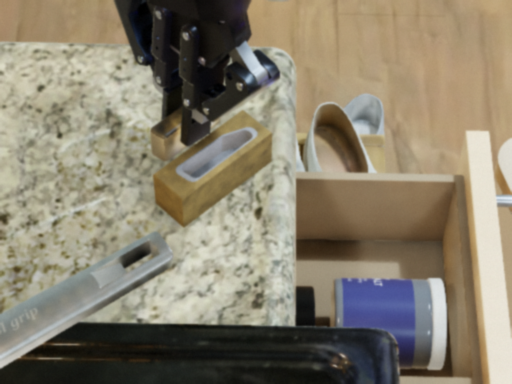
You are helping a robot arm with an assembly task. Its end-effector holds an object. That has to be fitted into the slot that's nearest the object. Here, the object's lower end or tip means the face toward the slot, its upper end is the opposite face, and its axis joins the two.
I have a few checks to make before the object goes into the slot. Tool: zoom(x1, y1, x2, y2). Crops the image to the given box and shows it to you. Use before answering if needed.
zoom(130, 40, 330, 240)
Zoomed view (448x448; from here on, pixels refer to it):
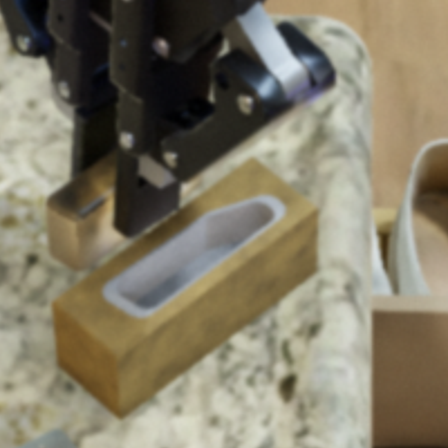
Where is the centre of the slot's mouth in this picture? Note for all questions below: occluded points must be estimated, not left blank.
(195, 250)
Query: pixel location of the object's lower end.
(126, 218)
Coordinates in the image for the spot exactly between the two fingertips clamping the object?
(122, 203)
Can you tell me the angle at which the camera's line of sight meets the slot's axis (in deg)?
39°
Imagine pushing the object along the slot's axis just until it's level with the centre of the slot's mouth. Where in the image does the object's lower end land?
(127, 222)
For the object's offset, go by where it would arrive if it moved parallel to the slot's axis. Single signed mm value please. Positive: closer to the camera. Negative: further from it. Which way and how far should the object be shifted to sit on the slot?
11.8
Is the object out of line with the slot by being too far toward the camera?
No
